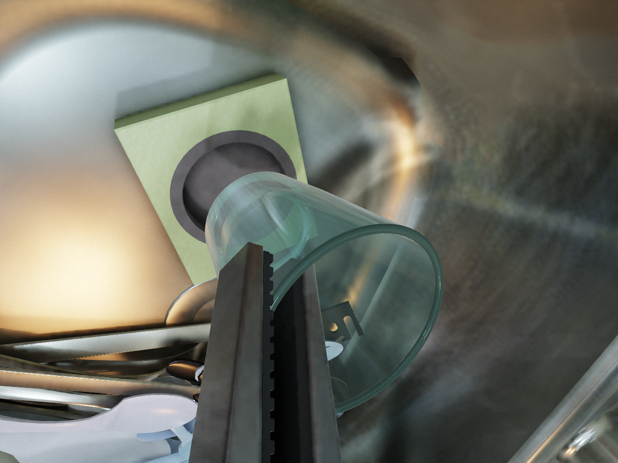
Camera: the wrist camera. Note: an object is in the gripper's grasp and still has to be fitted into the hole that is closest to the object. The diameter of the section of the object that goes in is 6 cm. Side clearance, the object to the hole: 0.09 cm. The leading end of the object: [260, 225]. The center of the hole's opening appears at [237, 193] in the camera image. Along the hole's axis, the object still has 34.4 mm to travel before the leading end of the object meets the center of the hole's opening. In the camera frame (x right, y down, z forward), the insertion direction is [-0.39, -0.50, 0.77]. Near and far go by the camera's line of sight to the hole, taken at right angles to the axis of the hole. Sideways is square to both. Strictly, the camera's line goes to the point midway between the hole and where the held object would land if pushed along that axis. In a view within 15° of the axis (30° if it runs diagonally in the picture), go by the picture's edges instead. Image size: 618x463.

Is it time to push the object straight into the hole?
No. Tilt the object's tail end 7° to the left and 5° further from the camera, pivoting on its leading end. Shift the object 2.2 mm to the left and 3.8 mm nearer to the camera. Then push it straight in.
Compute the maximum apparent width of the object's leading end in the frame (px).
111
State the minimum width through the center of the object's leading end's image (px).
96
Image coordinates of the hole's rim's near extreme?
[211, 148]
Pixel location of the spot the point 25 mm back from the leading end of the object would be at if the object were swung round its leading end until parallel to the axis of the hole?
[275, 251]
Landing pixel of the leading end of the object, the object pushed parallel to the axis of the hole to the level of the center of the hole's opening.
[243, 196]
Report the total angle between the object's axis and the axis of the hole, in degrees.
8
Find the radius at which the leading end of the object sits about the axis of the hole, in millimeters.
4.4
